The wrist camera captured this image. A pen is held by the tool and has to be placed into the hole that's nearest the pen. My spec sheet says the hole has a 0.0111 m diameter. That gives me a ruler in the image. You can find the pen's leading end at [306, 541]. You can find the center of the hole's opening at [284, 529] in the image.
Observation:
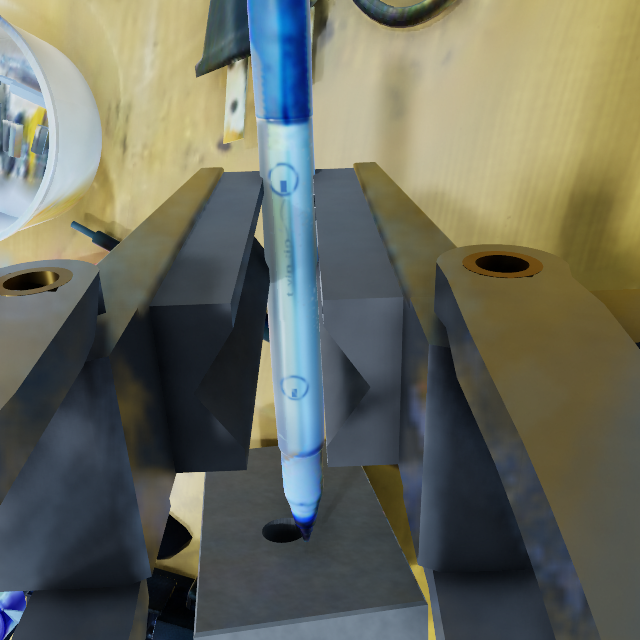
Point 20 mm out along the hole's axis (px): [279, 455]
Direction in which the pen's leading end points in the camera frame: [0.03, 0.90, 0.43]
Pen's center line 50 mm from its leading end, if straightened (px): [295, 336]
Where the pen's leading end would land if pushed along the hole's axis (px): [306, 547]
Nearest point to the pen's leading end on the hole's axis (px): [284, 523]
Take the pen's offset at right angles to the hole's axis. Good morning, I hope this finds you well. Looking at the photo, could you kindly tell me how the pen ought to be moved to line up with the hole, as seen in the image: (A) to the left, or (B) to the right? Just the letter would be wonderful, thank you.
A
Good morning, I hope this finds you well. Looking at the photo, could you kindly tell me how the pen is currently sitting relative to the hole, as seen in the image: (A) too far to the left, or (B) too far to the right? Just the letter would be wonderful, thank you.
B
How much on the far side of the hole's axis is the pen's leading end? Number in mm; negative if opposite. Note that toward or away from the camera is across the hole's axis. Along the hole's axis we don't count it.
-8.4
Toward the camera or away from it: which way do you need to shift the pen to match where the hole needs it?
Away
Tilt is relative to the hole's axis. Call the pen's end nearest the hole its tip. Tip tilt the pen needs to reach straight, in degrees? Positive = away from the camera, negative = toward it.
-12°
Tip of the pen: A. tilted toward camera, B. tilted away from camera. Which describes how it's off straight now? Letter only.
B
